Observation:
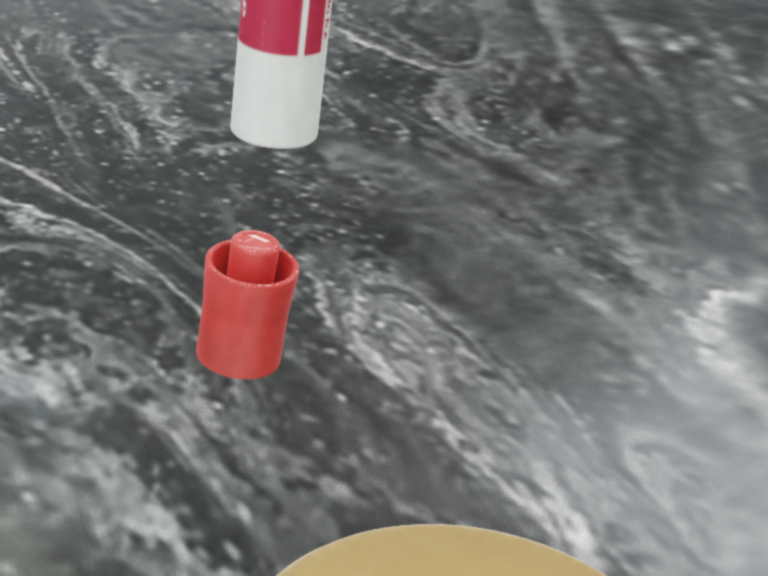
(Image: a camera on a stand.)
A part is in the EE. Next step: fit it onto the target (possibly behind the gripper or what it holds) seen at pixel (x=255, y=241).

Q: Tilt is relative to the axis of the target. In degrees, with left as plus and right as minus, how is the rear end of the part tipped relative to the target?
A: +3°

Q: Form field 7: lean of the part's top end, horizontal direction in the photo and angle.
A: Left, 3°

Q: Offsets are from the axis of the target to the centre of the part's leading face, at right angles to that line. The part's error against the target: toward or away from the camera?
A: Away

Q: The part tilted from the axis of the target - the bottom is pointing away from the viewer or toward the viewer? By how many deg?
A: 6° toward

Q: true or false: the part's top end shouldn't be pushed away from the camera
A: true

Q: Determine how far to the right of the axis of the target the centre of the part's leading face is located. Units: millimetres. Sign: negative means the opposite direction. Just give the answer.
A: 0

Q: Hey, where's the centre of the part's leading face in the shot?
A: x=273, y=133

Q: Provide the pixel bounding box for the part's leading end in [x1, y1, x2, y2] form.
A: [230, 117, 317, 150]

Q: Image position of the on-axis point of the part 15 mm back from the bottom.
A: x=280, y=60

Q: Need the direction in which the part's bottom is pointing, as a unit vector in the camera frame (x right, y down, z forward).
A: [-0.11, 0.90, 0.41]

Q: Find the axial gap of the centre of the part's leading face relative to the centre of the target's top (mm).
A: 22

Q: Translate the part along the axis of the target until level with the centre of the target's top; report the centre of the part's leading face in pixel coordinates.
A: x=258, y=232

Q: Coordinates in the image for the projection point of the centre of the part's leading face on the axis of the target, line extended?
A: x=271, y=141
